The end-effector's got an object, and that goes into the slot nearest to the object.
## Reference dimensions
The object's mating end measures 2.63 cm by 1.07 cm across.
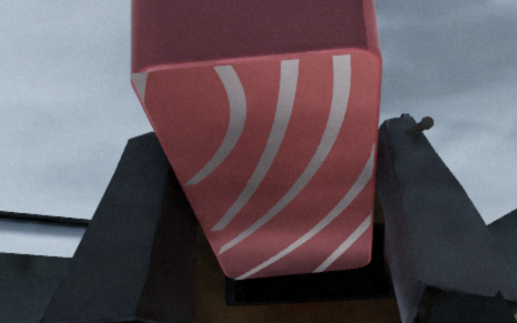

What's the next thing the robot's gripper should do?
Twist the object 3 degrees clockwise, as seen from its rear end. Shift the object 2.0 mm right and 2.8 mm towards the camera. Then guide it straight in.
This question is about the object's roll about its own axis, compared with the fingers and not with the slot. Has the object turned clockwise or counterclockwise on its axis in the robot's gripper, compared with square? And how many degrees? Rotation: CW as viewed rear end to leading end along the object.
2 degrees counterclockwise
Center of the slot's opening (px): (311, 264)
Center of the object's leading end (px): (297, 247)
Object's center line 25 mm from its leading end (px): (287, 196)
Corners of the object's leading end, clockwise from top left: (228, 226), (361, 214), (366, 268), (231, 281)
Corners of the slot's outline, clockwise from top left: (234, 234), (386, 226), (390, 294), (234, 302)
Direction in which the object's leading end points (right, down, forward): [0.02, 0.37, 0.93]
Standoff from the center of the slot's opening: 3.0 mm
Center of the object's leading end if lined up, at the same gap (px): (310, 259)
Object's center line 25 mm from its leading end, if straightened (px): (286, 199)
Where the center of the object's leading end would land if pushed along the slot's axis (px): (298, 252)
